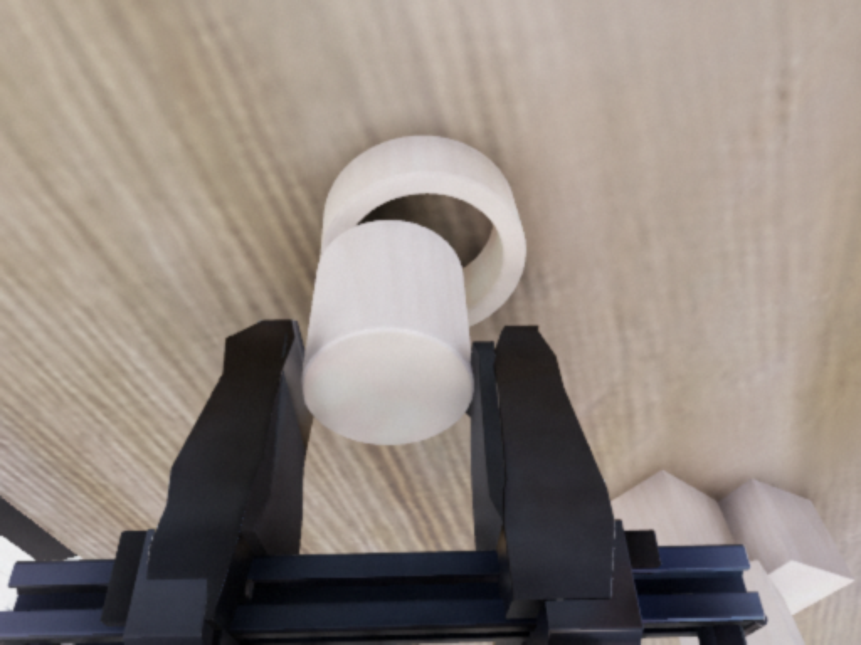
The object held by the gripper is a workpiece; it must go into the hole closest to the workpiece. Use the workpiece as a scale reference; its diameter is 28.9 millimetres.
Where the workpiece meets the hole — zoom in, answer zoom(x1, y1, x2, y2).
zoom(190, 80, 570, 460)
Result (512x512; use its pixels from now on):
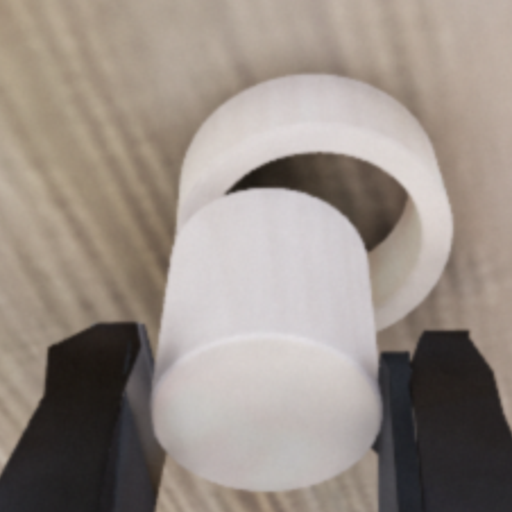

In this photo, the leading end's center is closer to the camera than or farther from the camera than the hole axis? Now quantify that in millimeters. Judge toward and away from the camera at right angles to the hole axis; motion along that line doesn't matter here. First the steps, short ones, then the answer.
Leading end at (269, 269), hole at (315, 247)
Gap along the axis ≈ 2.1 mm
Pushed straight in, it lands at (269, 260)
Its miss has a component of 10.1 px farther from the camera
Scale that way ≈ 5.37 px/mm
Offset = 10.1 / 5.37 = 1.9 mm
Answer: 1.9 mm farther

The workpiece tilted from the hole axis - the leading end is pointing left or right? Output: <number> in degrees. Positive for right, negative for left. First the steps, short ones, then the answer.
Leading end at (269, 269)
30 mm back along its center line: (266, 421)
If it were straight, that would be at (275, 420)
The difference has a component of 8.7 px left
At about 8.11 px/mm, that's 8.7 / 8.11 = 1.1 mm
Its rear end leans asin(1.1 / 30) = 2° that way, so its leading end points right
Answer: +2
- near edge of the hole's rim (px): (311, 153)
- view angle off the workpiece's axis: 38°
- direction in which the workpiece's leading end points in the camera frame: [-0.03, -0.67, 0.74]
